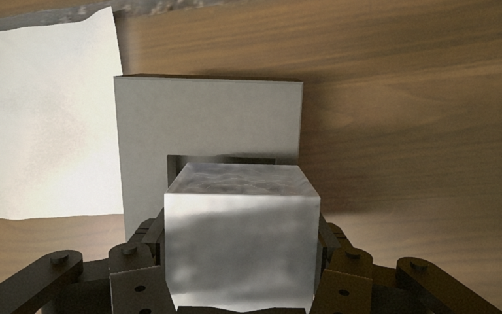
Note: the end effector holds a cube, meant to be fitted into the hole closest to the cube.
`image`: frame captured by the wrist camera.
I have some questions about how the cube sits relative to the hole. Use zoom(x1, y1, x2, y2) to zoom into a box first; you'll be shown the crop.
zoom(90, 54, 350, 314)
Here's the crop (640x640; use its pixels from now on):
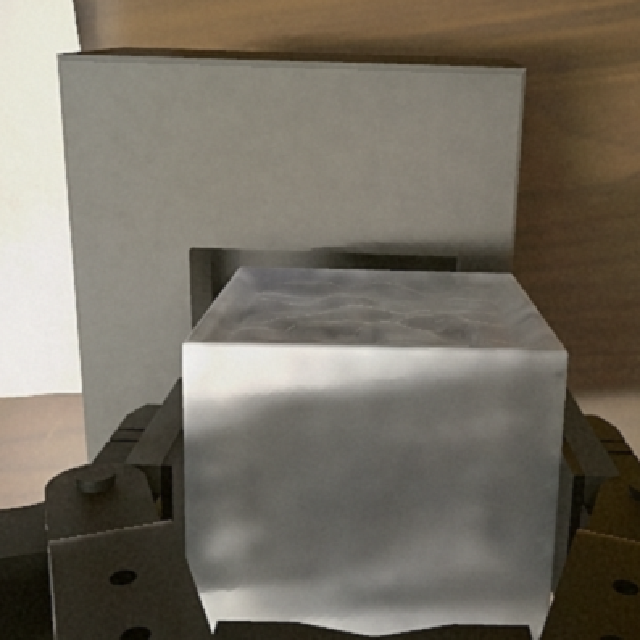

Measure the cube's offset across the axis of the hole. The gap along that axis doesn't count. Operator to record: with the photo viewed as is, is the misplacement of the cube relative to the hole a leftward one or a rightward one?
Rightward

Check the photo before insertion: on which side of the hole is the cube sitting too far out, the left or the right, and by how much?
The right, 10.9 mm

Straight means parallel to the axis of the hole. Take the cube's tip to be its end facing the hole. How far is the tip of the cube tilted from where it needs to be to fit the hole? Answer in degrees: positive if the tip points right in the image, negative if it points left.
-2.4°

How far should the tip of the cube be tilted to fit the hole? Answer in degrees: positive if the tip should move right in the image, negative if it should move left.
+2.4°

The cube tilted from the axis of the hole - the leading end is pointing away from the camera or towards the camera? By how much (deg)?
away, 4.9°

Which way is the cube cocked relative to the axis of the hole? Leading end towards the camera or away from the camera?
away
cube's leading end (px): [373, 393]
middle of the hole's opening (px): [323, 373]
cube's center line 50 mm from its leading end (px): [371, 515]
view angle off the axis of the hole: 24.3°
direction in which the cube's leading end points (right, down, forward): [-0.02, -0.19, 0.98]
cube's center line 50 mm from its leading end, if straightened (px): [351, 538]
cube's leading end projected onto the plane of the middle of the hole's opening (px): [375, 377]
